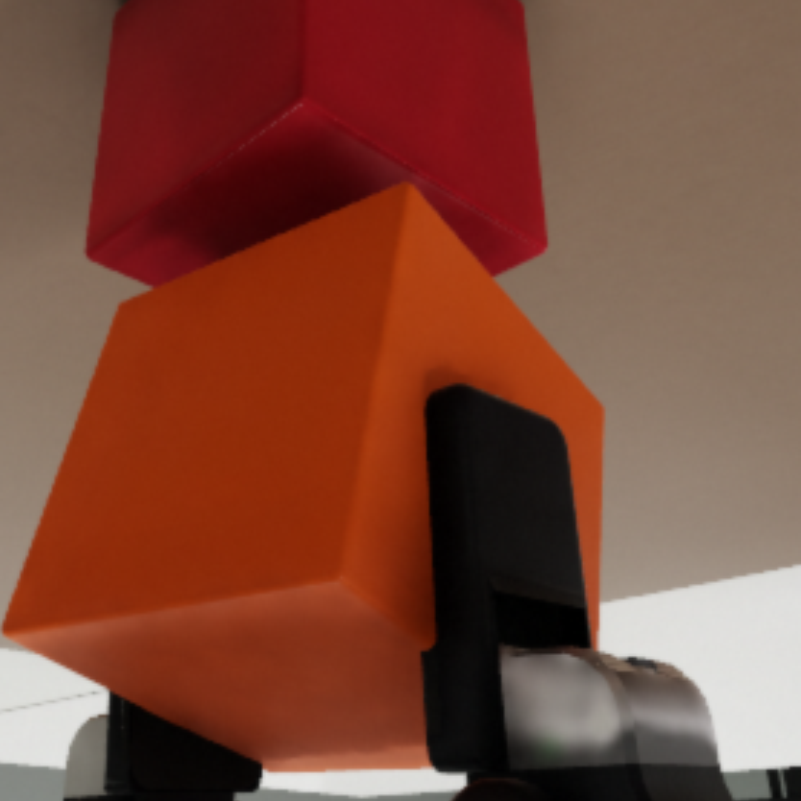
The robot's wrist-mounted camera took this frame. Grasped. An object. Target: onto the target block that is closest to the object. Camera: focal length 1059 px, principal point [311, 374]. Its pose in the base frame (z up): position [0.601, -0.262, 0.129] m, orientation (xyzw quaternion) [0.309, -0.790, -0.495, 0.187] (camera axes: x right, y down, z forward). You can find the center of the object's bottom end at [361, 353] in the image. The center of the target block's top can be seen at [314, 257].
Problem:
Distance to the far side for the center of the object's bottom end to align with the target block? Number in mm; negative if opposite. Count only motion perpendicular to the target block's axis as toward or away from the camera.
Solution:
-1.1
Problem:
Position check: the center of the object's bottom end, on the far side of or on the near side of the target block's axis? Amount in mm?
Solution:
far side, 1.1 mm
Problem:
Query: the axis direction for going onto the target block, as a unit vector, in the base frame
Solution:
[0.00, 0.00, -1.00]
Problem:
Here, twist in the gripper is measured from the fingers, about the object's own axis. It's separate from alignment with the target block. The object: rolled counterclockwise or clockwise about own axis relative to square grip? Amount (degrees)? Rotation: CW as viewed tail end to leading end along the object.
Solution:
clockwise, 5.7°
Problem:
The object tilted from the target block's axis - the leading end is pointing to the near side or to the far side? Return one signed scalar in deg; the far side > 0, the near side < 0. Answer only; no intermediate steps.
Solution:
9.2
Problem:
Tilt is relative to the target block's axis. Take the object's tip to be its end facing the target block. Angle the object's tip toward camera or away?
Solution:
toward
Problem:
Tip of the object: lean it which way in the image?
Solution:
Left
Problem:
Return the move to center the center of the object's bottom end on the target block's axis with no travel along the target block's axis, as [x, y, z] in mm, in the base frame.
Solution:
[5.6, 3.8, 0.0]
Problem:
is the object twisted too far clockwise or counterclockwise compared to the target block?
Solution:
clockwise
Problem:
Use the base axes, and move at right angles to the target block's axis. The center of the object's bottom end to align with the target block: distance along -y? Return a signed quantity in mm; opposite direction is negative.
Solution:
-3.8
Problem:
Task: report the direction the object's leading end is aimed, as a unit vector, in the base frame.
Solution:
[-0.23, 0.00, -0.97]
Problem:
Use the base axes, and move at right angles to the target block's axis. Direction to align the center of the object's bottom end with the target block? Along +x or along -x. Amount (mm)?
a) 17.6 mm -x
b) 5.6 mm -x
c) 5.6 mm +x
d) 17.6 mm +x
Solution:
c
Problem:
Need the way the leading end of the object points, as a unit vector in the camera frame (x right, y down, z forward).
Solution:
[0.18, -0.80, 0.57]
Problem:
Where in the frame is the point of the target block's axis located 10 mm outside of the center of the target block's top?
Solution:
[313, 318]
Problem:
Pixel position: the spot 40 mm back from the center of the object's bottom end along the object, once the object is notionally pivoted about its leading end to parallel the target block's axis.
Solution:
[365, 644]
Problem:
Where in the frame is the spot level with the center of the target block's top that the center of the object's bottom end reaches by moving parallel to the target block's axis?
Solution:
[360, 261]
